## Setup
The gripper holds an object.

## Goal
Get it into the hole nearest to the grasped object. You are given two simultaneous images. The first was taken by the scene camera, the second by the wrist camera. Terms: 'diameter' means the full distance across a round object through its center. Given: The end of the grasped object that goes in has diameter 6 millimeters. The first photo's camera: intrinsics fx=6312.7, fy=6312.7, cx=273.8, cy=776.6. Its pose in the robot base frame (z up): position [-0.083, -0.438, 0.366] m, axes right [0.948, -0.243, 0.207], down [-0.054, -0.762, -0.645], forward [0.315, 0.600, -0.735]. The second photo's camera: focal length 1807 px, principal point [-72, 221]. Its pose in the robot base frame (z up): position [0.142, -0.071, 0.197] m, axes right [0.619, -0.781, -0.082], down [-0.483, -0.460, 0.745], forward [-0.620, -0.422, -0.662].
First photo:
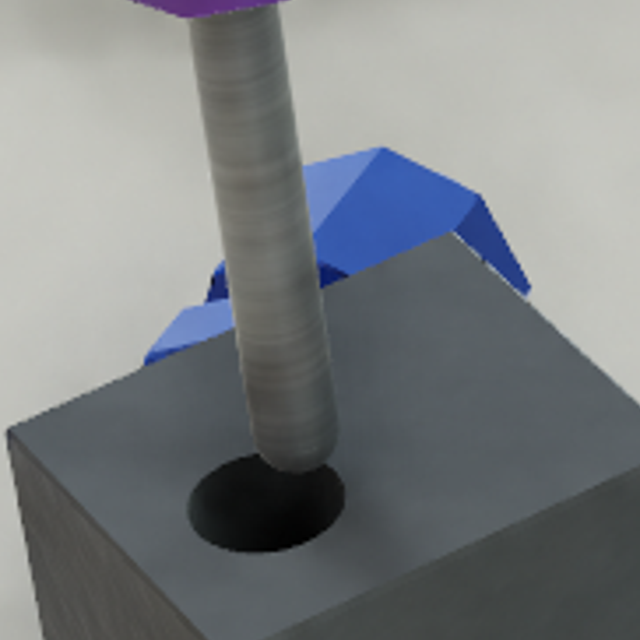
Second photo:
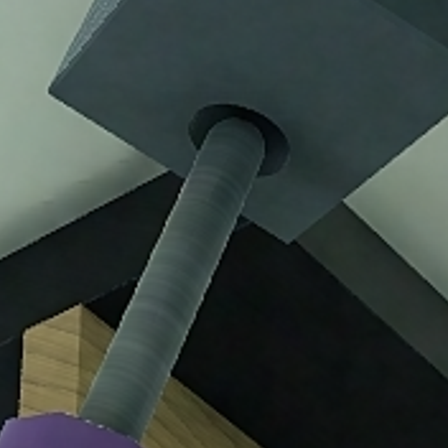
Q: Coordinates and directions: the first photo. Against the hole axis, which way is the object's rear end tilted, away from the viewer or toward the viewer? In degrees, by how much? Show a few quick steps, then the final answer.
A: If it were straight, the object would be seen about 52° from end-on
It's seen about 52° from end-on
Its rear end leans 52 - 52 = 0°
Answer: 0 deg
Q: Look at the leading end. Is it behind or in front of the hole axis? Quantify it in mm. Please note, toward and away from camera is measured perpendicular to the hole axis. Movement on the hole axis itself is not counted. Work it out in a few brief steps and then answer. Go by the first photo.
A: The first photo: leading end at [301, 463], hole at [266, 502]
The second photo: leading end at [243, 126], hole at [238, 141]
Let g be the gap along the axis, d the offset away from the first photo's camera, and s the offset to the right in the first photo
s ≈ 2.7 mm
In the first photo it looks 2.2 mm out along the axis: 0.78 g + 0.63 d = 2.2
In the second photo it looks -1.5 mm out along the axis: 0.78 g - 0.4 d - 0.48 s = -1.5
Solving: g = 0.9 mm, d = 2.3 mm
Answer: behind, 2.3 mm
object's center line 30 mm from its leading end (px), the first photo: [245, 98]
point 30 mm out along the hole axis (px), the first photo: [210, 140]
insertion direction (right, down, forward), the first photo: [0.12, 0.74, 0.66]
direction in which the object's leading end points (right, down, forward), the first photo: [0.12, 0.75, 0.65]
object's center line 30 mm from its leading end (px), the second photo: [139, 361]
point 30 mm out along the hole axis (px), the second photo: [137, 372]
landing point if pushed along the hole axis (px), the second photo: [246, 119]
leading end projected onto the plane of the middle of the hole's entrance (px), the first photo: [302, 474]
